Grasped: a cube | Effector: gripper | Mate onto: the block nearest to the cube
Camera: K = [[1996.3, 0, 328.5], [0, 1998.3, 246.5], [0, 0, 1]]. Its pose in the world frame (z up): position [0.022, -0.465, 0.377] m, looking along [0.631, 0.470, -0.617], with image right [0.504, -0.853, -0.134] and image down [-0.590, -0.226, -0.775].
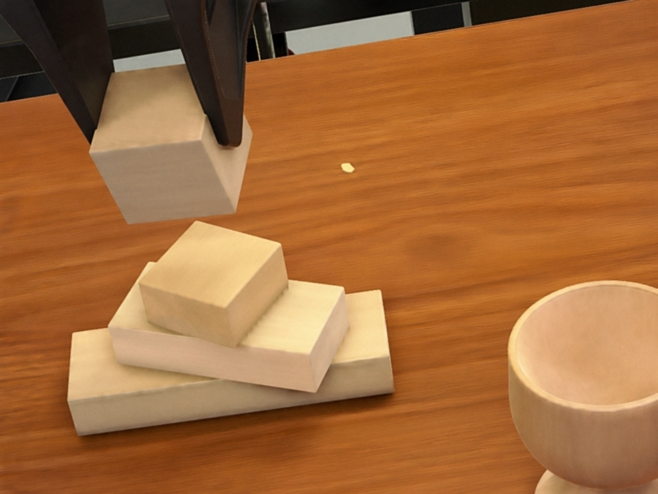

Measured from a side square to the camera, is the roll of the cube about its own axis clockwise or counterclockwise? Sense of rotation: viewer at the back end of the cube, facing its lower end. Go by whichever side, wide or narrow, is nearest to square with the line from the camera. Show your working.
Across its lower end, its midline runs from [137, 184] to [245, 173]
Square to the camera, that would run from [139, 204] to [242, 153]
So it's rolled about 29° clockwise
=> Clockwise
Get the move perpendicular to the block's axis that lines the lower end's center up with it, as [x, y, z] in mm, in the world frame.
[0.5, 0.4, 0.0]
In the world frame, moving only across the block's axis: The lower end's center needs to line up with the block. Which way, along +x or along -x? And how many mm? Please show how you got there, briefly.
Move right ≈ 0.1 mm, along [0.66, -0.75, 0.00]
Move to the far side ≈ 0.6 mm, along [0.75, 0.66, 0.00]
x: 0.1 × 0.66 + 0.6 × 0.75 = 0.5 mm
=> +x, 0.5 mm
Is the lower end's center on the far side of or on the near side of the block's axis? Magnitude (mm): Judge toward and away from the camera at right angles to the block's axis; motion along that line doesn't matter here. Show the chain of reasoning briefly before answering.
Lower end at [191, 179], block at [209, 262]
Gap along the axis ≈ 28.5 mm
Pushed straight on, it lands at [209, 263]
Its miss has a component of 1.4 px to the near side
Scale that way ≈ 2.27 px/mm
Offset = 1.4 / 2.27 = 0.6 mm
=> Near side, 0.6 mm
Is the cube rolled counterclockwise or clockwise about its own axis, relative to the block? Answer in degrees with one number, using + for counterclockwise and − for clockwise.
+21
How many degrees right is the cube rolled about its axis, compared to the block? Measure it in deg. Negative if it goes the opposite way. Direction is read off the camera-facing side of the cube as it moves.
+21
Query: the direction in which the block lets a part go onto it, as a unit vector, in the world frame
[0.00, 0.00, -1.00]
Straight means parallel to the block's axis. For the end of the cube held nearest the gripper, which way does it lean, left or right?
left
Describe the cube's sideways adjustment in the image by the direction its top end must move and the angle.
Right, 10°
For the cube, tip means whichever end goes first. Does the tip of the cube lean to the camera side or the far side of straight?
It leans to the far side, by 7°.
